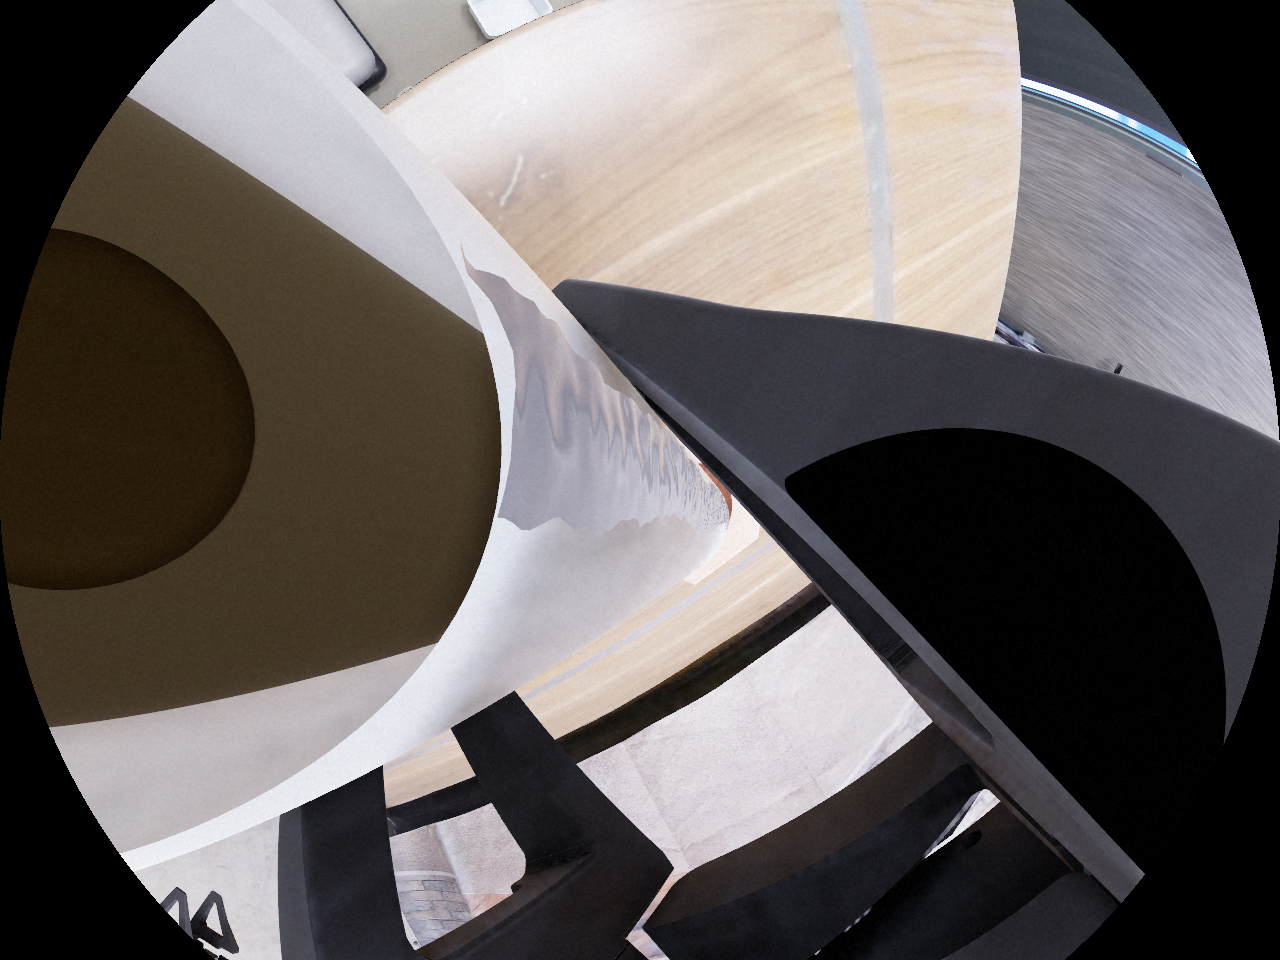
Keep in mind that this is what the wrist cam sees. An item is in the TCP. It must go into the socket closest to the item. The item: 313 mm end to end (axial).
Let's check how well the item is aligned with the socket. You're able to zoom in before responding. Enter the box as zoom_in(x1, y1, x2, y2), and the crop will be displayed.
zoom_in(410, 400, 820, 810)
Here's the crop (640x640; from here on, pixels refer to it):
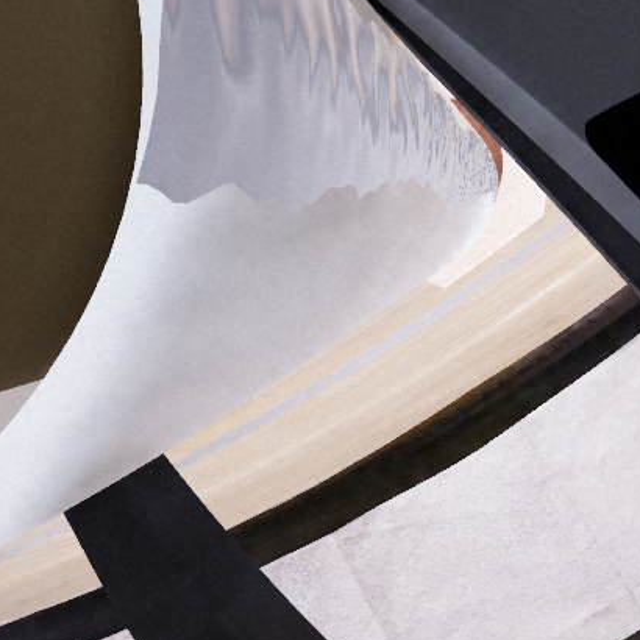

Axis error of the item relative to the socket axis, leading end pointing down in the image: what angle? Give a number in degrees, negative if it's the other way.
+6

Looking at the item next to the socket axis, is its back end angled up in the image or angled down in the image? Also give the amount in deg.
up, 6°

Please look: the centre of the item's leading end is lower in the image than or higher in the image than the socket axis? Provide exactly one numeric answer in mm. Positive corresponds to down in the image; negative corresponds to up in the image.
+4.1

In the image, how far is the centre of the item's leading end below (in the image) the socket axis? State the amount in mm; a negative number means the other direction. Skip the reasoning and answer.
+4.1

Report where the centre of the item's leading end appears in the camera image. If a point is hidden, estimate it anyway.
(415, 187)

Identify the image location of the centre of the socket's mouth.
(428, 167)

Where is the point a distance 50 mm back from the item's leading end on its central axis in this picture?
(376, 182)

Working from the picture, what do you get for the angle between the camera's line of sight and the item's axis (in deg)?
10°

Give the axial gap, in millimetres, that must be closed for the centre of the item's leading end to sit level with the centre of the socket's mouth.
Hard to tell from nearly end-on: roughly 24 to 48 mm. A side view would help.

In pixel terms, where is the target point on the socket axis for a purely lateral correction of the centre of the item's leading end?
(409, 173)

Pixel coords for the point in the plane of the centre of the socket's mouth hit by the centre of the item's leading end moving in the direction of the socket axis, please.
(433, 180)
